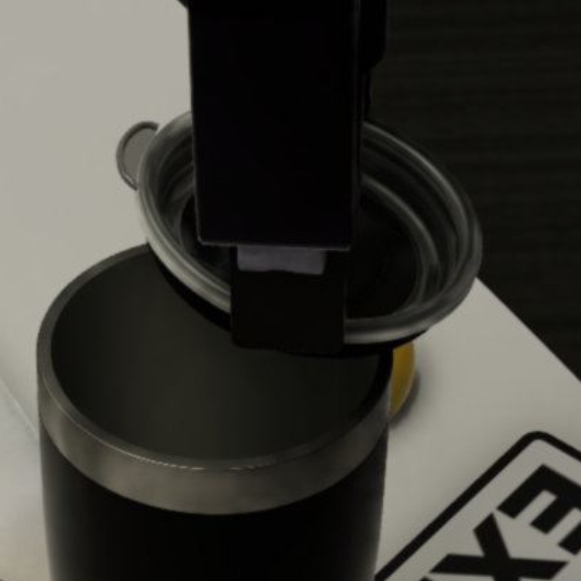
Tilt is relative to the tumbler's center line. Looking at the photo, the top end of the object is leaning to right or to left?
right
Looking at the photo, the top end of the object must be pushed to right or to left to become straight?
left
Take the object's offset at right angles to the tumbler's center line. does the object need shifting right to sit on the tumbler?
no
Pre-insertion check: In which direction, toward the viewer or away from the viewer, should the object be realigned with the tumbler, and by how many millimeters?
Toward the viewer, 21.9 mm
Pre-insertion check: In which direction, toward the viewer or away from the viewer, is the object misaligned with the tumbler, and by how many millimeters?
Away from the viewer, 21.9 mm
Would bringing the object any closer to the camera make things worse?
No
